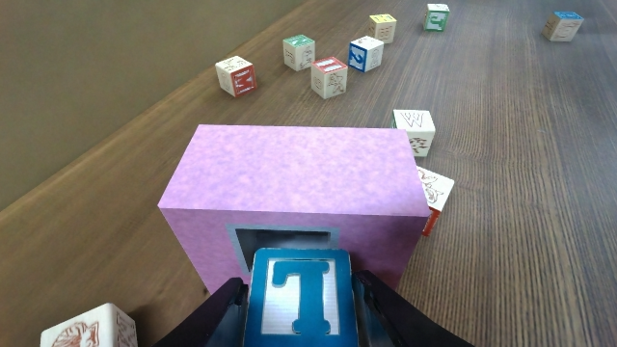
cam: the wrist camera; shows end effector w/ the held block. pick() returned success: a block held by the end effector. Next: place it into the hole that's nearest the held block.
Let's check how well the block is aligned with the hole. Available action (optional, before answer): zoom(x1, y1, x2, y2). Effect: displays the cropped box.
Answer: zoom(190, 107, 430, 347)
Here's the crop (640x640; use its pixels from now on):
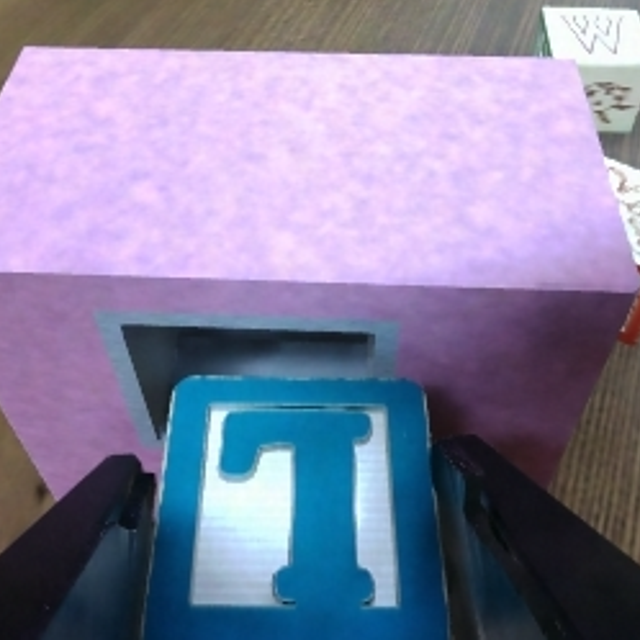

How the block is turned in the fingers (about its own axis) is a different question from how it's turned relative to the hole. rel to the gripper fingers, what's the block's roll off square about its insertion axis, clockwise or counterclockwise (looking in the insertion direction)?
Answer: clockwise

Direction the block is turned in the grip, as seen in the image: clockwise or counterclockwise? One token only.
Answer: clockwise

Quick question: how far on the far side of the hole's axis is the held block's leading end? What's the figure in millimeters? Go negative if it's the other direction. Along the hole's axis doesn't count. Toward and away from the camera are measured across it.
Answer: 3.1

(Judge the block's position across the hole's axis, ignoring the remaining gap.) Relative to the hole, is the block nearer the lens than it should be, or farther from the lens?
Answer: Farther

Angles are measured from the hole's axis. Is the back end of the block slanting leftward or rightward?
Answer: It slants rightward.

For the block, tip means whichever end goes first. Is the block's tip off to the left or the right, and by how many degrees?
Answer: The left, 3°

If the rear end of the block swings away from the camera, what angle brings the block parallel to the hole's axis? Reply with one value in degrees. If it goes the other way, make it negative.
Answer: 0

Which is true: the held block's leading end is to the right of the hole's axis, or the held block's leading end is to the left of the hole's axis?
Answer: right

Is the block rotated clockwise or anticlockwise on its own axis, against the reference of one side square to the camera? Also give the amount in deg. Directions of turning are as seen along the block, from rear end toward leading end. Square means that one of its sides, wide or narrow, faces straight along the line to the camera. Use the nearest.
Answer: 0°

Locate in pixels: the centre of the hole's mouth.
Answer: (255, 392)

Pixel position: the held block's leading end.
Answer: (298, 431)

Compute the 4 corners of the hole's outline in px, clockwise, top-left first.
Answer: (119, 323), (375, 333), (367, 449), (157, 440)

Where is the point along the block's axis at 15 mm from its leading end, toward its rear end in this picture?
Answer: (296, 548)

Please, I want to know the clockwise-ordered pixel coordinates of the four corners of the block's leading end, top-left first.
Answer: (176, 373), (422, 376), (396, 479), (195, 477)

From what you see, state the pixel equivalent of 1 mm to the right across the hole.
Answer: 7.4

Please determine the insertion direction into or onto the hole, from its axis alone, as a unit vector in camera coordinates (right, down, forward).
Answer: [0.05, -0.71, 0.70]

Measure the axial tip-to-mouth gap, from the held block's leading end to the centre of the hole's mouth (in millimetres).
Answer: 3.6

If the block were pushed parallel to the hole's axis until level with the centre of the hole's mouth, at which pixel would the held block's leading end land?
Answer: (299, 407)

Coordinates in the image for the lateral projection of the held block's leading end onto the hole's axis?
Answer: (252, 417)
